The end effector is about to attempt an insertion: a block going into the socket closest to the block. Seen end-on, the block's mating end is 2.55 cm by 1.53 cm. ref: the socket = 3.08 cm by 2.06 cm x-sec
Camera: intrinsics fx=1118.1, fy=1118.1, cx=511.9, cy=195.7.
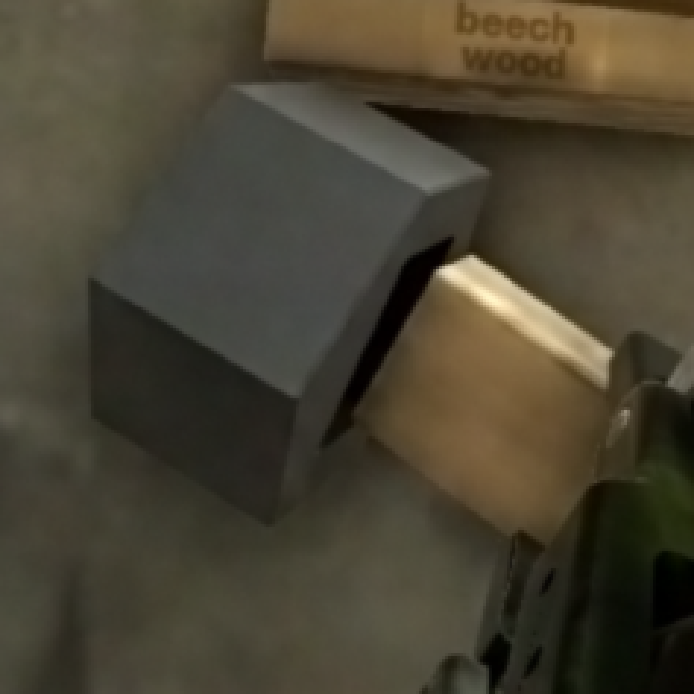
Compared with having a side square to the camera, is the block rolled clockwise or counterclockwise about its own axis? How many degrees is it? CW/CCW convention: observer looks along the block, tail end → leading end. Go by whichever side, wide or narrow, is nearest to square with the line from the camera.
21° counterclockwise
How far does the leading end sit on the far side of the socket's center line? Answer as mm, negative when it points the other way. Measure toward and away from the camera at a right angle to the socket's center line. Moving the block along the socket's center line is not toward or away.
0.3
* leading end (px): (410, 333)
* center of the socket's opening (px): (388, 340)
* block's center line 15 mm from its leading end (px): (499, 394)
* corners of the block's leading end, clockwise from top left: (436, 266), (470, 251), (388, 392), (347, 420)
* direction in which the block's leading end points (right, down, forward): [-0.83, -0.53, 0.18]
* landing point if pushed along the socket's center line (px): (397, 326)
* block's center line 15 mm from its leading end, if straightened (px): (503, 386)
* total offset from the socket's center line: 2.4 mm
